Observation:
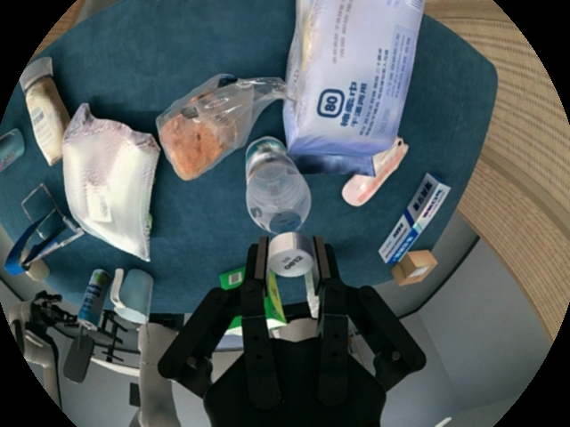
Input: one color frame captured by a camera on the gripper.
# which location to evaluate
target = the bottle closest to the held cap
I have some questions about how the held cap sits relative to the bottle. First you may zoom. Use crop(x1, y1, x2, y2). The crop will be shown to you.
crop(230, 180, 330, 280)
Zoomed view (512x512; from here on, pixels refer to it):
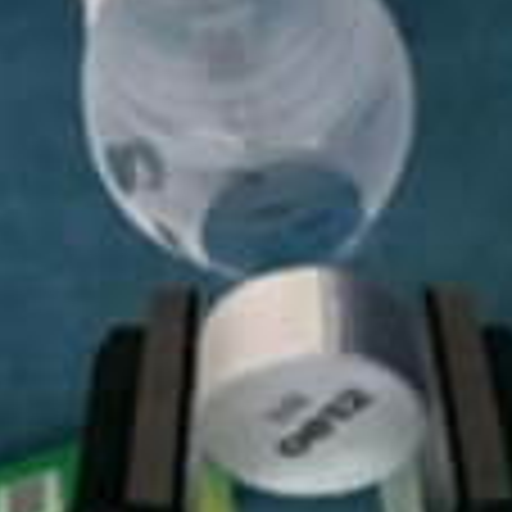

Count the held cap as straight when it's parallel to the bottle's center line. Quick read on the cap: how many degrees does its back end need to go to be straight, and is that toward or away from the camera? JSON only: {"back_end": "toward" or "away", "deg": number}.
{"back_end": "away", "deg": 3}

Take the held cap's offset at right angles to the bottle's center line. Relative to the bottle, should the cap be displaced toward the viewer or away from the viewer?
Toward the viewer

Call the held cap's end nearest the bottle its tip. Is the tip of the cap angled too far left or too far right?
Too far right

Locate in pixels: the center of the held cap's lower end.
(310, 342)

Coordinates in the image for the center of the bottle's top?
(302, 287)

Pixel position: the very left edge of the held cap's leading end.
(204, 357)

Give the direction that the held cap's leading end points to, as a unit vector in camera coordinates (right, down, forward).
[-0.01, -0.62, 0.79]

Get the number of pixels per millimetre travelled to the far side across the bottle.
4.9

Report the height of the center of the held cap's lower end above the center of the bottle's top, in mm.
7.5

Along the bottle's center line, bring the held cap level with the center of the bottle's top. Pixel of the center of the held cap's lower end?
(299, 304)
